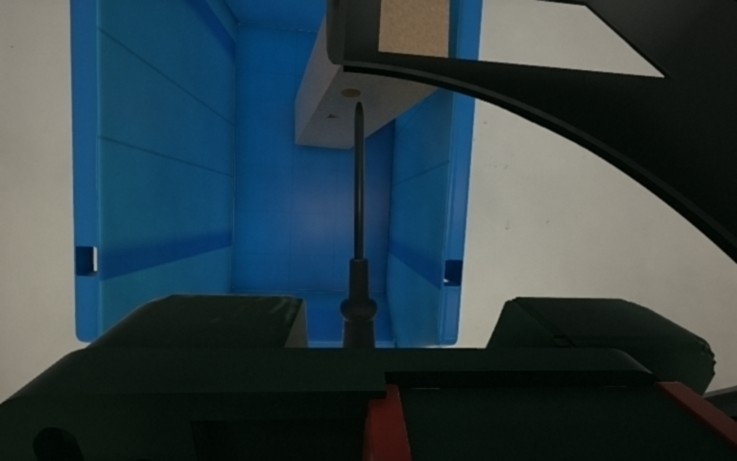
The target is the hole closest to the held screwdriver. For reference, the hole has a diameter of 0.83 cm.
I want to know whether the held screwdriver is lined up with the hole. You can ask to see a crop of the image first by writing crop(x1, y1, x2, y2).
crop(290, 50, 400, 160)
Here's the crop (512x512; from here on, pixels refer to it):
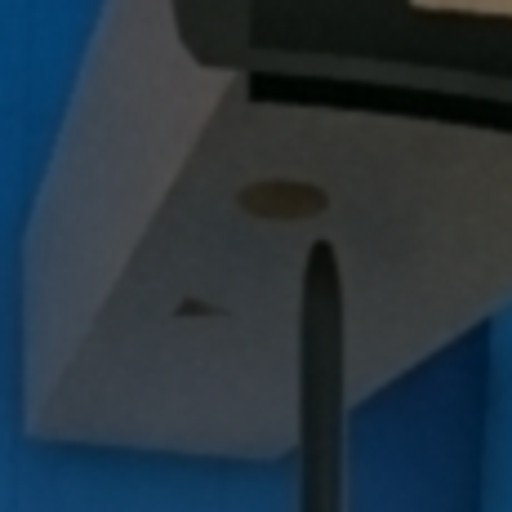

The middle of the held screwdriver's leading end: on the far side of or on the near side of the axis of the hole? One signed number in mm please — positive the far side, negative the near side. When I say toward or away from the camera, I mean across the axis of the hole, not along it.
-1.6

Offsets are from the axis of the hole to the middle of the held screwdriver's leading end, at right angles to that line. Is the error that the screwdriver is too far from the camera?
No

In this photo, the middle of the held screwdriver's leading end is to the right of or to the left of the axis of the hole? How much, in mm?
right, 3.4 mm

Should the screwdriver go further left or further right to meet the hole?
left
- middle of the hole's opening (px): (283, 201)
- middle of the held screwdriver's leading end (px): (321, 240)
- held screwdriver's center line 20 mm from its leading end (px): (321, 474)
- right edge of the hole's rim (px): (330, 202)
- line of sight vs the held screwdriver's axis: 69°
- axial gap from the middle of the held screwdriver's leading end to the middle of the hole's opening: 3.9 mm
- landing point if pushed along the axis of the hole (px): (322, 194)
